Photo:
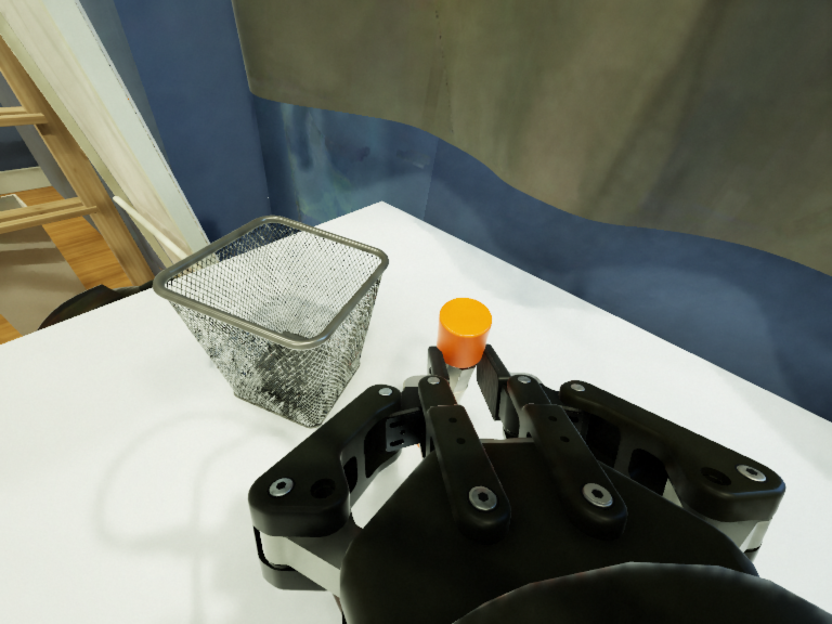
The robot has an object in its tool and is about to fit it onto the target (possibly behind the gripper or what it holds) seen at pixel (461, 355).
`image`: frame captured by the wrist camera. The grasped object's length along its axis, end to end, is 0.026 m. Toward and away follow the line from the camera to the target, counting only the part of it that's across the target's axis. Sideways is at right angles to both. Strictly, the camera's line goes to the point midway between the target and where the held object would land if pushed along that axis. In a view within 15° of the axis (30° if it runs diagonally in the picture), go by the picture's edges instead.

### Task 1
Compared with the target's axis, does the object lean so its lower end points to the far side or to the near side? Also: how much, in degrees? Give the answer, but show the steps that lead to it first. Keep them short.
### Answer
If it were straight, the object would be seen about 44° from end-on
It's seen about 36° from end-on
Its top leans 44 - 36 = 8° to the near side, so its lower end points to the far side
So: 8° to the far side

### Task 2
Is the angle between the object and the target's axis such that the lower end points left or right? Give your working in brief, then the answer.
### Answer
Lower end at (459, 348)
20 mm back along its center line: (464, 324)
If it were straight, that would be at (469, 321)
The difference has a component of 4.4 px left
At about 2.13 px/mm, that's 4.4 / 2.13 = 2.1 mm
Its top leans asin(2.1 / 20) = 6° that way, so its lower end points right
So: right

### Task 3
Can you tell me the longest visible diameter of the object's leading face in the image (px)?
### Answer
48

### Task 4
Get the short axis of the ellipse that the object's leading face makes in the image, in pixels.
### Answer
38

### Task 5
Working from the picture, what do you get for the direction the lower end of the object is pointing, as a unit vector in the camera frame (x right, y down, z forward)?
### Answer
[0.00, 0.66, 0.75]

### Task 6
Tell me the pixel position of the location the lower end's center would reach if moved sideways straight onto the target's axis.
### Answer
(464, 349)

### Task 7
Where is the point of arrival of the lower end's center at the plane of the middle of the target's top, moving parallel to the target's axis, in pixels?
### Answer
(457, 354)
